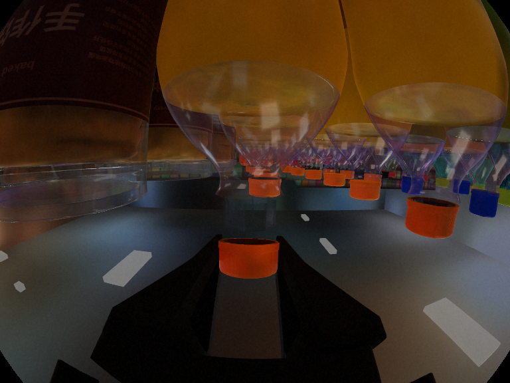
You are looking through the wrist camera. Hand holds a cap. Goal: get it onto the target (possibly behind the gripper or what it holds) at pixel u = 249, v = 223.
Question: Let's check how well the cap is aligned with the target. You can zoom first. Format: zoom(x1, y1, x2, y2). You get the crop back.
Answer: zoom(200, 170, 310, 280)
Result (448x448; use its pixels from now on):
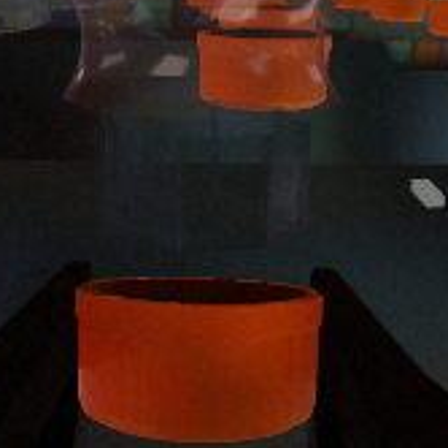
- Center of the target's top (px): (200, 218)
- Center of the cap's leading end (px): (199, 289)
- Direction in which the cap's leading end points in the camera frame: [0.03, -0.99, 0.13]
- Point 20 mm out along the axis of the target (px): (198, 363)
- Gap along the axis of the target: 10 mm
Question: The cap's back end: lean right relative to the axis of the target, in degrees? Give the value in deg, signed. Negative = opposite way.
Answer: -1
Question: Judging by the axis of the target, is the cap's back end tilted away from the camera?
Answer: No
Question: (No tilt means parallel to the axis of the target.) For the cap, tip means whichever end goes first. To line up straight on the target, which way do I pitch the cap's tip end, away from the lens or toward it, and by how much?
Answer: Toward the lens, 16°
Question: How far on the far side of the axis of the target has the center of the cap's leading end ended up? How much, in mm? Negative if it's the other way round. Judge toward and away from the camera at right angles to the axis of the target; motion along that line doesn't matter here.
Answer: 0
